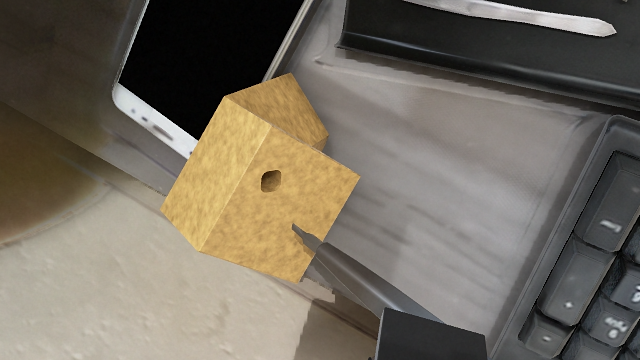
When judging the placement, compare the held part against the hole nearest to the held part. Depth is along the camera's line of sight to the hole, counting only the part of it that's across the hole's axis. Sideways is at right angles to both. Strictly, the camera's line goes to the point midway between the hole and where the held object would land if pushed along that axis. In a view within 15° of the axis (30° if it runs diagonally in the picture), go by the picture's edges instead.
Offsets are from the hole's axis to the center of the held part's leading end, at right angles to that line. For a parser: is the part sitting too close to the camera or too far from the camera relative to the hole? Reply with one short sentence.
It is too close to the camera.
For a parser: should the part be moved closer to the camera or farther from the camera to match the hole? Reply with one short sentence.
It should be moved farther from the camera.
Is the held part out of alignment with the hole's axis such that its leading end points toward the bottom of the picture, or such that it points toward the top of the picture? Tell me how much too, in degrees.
0 deg
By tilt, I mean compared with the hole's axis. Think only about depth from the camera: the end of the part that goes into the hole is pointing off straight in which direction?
Toward the camera
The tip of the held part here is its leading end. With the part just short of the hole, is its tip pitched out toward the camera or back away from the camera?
Out toward the camera
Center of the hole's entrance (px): [271, 181]
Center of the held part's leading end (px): [292, 226]
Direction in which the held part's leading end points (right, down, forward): [-0.67, -0.47, 0.58]
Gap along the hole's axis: 28.1 mm
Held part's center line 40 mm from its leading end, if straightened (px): [368, 287]
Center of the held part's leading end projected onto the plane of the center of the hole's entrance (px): [250, 192]
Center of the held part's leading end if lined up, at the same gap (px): [313, 213]
